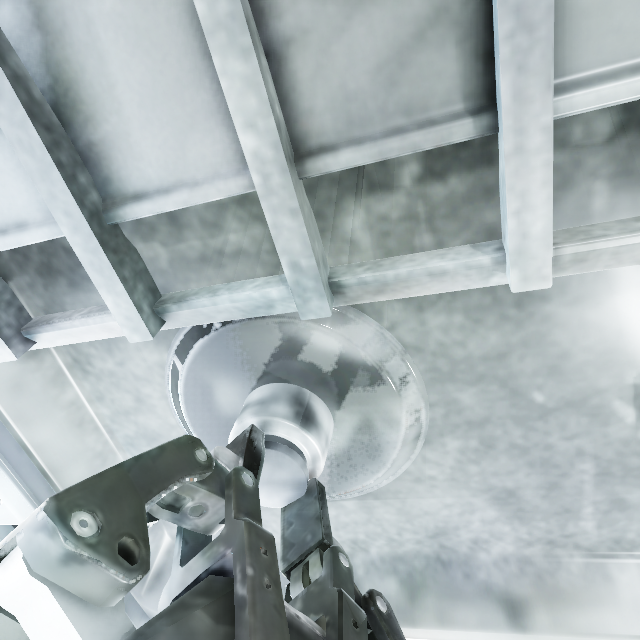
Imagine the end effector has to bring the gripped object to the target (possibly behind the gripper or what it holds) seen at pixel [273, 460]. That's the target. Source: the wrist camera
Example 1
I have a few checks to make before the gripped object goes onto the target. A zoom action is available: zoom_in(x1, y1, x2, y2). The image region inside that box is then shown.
zoom_in(200, 390, 350, 540)
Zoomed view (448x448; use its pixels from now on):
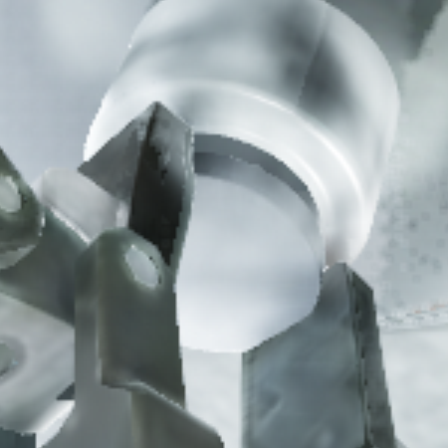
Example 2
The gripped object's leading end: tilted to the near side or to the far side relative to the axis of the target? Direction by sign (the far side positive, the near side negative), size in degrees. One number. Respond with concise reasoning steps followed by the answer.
Leading end at (211,238)
10 mm back along its center line: (194,291)
If it were straight, that would be at (191,294)
The difference has a component of 3.5 px to the near side
At about 4.5 px/mm, that's 3.5 / 4.5 = 0.8 mm
Its rear end leans asin(0.8 / 10) = 5° that way, so its leading end points to the far side
So: +5
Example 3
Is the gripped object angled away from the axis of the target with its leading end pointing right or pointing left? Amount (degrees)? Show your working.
Leading end at (211,238)
10 mm back along its center line: (194,291)
If it were straight, that would be at (191,294)
The difference has a component of 1.7 px right
At about 7.06 px/mm, that's 1.7 / 7.06 = 0.2 mm
Its rear end leans asin(0.2 / 10) = 1° that way, so its leading end points left
So: 1 deg left
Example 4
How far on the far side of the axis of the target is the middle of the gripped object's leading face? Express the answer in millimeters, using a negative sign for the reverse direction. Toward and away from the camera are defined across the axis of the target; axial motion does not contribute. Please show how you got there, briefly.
Leading end at (211,238), target at (218,209)
Gap along the axis ≈ 2.2 mm
Pushed straight on, it lands at (215,227)
Its miss has a component of 18.0 px to the far side
Scale that way ≈ 4.49 px/mm
Offset = 18.0 / 4.49 = 4.0 mm
So: +4.0
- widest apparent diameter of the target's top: 220 px
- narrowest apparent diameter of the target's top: 147 px
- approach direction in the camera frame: [0.19, -0.48, 0.86]
